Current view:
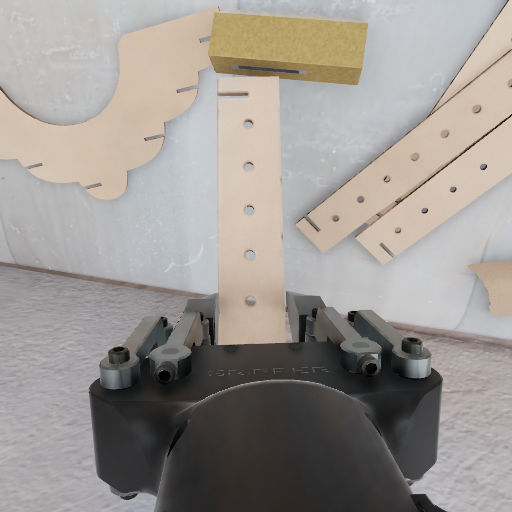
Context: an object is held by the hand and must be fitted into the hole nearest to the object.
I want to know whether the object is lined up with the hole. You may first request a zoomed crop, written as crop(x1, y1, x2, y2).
crop(110, 0, 420, 310)
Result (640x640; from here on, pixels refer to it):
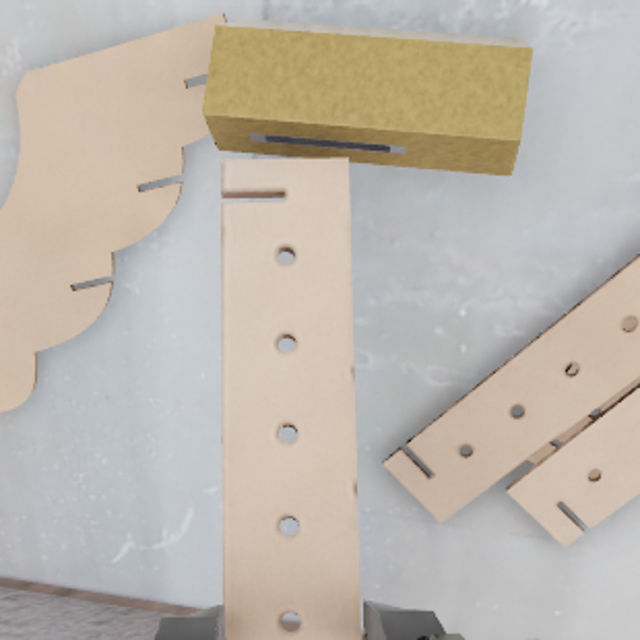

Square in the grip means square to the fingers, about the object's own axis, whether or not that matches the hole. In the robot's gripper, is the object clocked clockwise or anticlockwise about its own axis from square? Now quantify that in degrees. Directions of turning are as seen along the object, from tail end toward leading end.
2.5° anticlockwise

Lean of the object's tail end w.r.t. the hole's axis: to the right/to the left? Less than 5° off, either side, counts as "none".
right

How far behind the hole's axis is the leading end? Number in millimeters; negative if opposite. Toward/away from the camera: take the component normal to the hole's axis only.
-4

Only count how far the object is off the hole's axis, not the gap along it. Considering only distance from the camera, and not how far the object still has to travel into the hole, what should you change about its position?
Move it farther from the camera

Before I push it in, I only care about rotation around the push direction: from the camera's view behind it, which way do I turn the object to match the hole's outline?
Counterclockwise

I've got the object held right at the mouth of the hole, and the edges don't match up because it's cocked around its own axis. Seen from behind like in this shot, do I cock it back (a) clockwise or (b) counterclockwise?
b

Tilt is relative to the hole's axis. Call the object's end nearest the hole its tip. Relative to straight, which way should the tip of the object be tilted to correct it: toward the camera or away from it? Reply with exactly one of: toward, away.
toward

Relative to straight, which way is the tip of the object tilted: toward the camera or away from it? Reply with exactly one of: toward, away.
away

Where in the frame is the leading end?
(284, 161)

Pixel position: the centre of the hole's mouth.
(327, 143)

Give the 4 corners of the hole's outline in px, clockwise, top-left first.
(263, 134), (390, 145), (390, 152), (265, 141)

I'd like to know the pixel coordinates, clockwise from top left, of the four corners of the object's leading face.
(220, 159), (348, 157), (348, 163), (221, 165)

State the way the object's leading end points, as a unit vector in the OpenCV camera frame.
[-0.02, -0.99, 0.15]

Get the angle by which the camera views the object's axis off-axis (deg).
60.0

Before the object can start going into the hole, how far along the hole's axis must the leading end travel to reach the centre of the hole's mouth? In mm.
9 mm

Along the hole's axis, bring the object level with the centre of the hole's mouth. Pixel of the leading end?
(289, 130)

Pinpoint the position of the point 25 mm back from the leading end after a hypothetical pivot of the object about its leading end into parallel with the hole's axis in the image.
(271, 251)

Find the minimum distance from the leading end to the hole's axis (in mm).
11

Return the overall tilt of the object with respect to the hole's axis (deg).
10.4
